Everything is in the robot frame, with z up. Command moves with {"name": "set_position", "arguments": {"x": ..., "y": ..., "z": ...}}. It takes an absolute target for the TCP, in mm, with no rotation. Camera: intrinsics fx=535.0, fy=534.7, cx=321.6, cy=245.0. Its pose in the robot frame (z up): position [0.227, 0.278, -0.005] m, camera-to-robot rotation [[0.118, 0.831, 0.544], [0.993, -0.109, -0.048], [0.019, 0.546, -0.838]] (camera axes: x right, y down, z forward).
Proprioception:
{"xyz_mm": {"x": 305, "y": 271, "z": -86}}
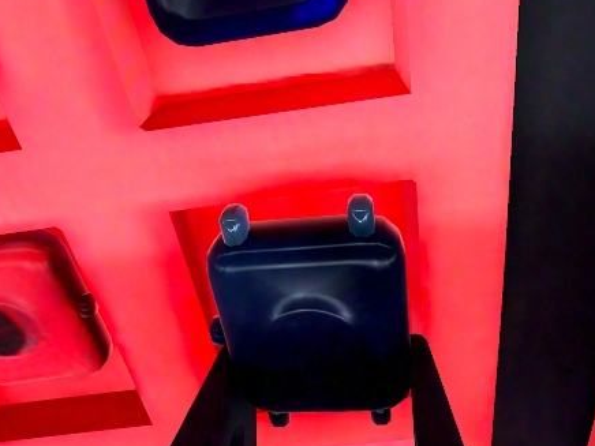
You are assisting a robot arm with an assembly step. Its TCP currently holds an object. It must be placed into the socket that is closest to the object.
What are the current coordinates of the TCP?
{"x": 305, "y": 271, "z": -86}
